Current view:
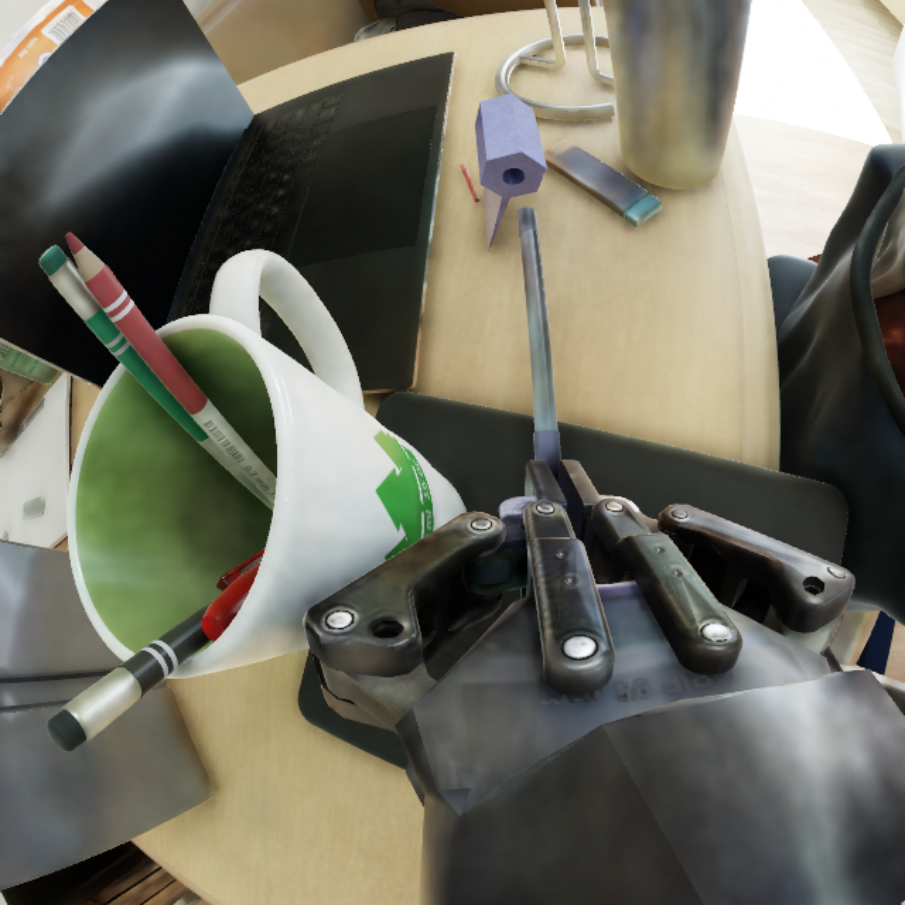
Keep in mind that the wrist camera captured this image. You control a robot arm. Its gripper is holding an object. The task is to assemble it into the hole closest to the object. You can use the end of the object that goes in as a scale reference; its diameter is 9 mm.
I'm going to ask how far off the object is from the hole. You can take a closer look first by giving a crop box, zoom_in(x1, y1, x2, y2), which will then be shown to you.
zoom_in(450, 150, 600, 300)
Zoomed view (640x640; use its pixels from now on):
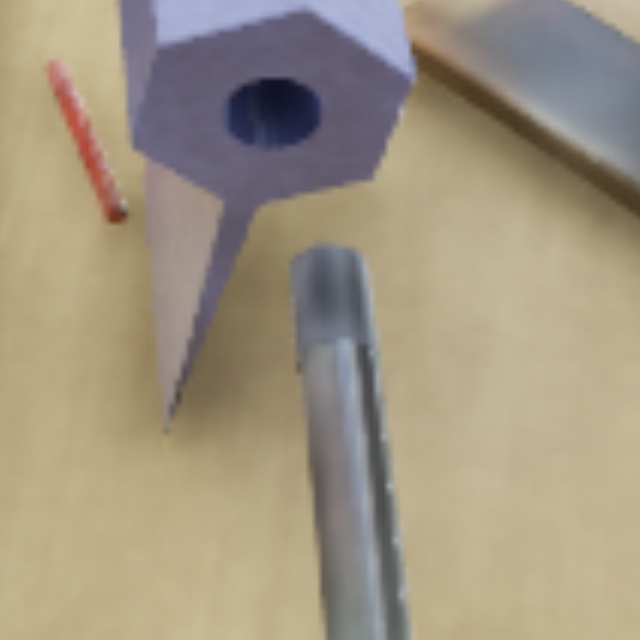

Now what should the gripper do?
Shift the object 4 mm to the left and 3 mm toward the viewer. Then push it straight in.
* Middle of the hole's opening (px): [272, 113]
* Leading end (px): [327, 263]
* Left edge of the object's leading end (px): [286, 267]
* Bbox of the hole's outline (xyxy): [221, 77, 322, 148]
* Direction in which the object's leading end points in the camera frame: [-0.01, -0.98, 0.22]
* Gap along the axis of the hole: 23 mm
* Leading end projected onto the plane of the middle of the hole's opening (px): [305, 127]
